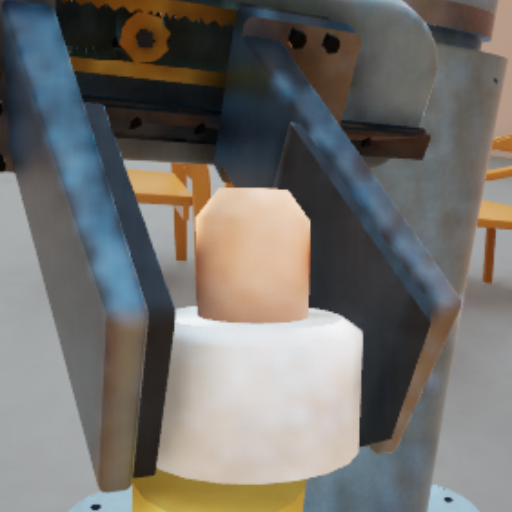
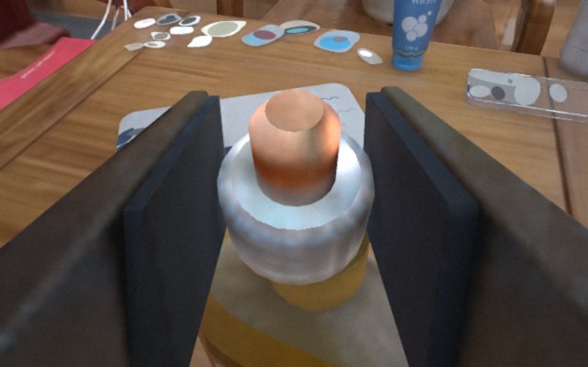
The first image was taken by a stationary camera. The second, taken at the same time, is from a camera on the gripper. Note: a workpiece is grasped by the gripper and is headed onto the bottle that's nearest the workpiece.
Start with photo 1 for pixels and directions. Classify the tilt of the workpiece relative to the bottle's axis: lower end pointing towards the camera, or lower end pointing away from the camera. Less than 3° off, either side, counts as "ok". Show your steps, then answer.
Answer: If it were straight, the workpiece would be seen about 61° from end-on
It's seen about 72° from end-on
Its top leans 72 - 61 = 11° away from the camera, so its lower end points towards the camera
=> towards
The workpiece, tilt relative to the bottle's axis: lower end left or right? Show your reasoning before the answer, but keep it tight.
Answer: Lower end at (253, 445)
30 mm back along its center line: (253, 235)
If it were straight, that would be at (269, 241)
The difference has a component of 16.0 px left
At about 7.55 px/mm, that's 16.0 / 7.55 = 2.1 mm
Its top leans asin(2.1 / 30) = 4° that way, so its lower end points right
=> right
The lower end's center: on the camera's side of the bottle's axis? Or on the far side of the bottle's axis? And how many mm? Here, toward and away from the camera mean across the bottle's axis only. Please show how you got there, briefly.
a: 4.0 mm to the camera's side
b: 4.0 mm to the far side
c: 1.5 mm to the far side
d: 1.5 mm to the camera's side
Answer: Photo 1: lower end at (253, 445), bottle at (221, 471)
Photo 2: lower end at (297, 220), bottle at (316, 230)
Let g be the gap along the axis, d the offset away from photo 1's camera, and s the offset to the right in photo 1
s ≈ 4.3 mm
In photo 1 it looks 4.0 mm out along the axis: 0.86 g + 0.51 d - 0.01 s = 4.0
In photo 2 it looks 2.2 mm out along the axis: 0.63 g - 0.75 d + 0.22 s = 2.2
Solving: g = 3.8 mm, d = 1.5 mm
=> c
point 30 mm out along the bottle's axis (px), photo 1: (234, 270)
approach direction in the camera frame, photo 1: [-0.12, 0.92, 0.38]
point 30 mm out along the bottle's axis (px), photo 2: (318, 128)
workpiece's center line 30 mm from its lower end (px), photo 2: (294, 134)
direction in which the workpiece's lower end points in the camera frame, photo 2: [0.02, 0.56, 0.83]
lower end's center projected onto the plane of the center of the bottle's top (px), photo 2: (297, 230)
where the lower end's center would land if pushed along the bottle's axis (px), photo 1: (251, 467)
